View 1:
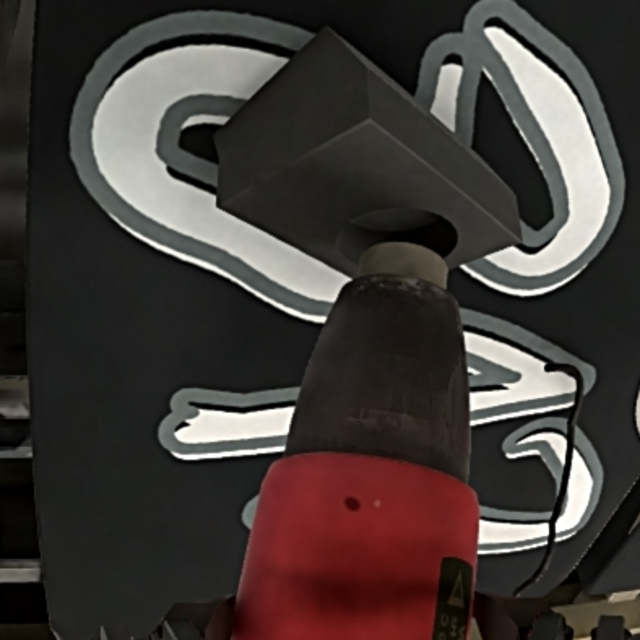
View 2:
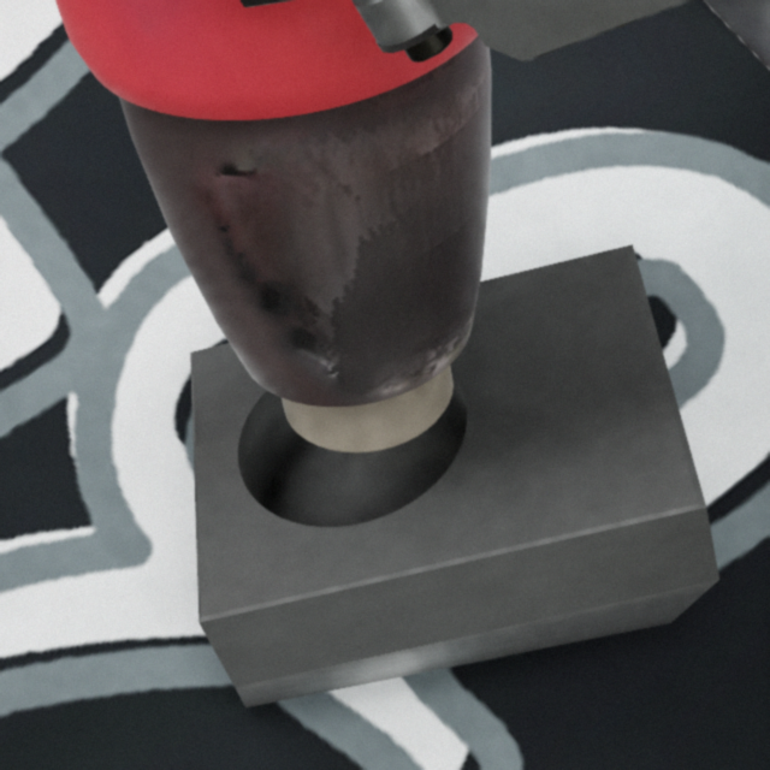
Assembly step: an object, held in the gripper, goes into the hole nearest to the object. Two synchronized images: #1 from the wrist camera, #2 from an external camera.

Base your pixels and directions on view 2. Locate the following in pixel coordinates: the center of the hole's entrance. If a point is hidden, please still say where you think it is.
x=351, y=431
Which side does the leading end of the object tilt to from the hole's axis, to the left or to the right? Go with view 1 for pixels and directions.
Right
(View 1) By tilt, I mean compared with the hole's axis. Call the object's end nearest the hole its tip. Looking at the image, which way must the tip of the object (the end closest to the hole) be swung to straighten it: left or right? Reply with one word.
left
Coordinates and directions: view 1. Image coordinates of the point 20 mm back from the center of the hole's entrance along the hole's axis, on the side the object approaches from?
x=400, y=287
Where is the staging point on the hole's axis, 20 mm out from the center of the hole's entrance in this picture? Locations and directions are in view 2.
x=324, y=364
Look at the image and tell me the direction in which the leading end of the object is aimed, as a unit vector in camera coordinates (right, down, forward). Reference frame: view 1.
[0.16, -0.95, 0.27]
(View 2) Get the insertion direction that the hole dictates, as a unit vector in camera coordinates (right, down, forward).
[0.24, 0.65, 0.72]
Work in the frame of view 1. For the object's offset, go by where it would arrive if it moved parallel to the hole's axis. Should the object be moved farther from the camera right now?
Yes
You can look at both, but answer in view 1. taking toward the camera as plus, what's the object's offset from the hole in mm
+9.9 mm
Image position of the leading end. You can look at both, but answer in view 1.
x=404, y=264
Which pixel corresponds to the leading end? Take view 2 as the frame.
x=369, y=397
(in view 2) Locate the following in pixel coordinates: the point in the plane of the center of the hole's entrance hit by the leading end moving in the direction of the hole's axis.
x=389, y=450
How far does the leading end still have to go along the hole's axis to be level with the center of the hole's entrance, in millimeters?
15.9 mm
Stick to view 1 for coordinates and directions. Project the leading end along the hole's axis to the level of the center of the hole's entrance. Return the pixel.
x=401, y=227
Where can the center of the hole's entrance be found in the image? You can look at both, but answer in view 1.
x=397, y=241
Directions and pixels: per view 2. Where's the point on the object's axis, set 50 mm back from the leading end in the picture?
x=325, y=175
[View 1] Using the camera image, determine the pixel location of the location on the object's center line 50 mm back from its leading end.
x=386, y=392
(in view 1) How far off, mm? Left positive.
-1.9 mm
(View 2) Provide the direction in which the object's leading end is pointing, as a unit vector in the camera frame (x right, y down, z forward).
[0.14, 0.76, 0.63]
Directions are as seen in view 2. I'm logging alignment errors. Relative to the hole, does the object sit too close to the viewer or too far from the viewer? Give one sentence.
It sits too close to the viewer.
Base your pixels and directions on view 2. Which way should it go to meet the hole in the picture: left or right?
Left
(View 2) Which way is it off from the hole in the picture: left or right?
Right
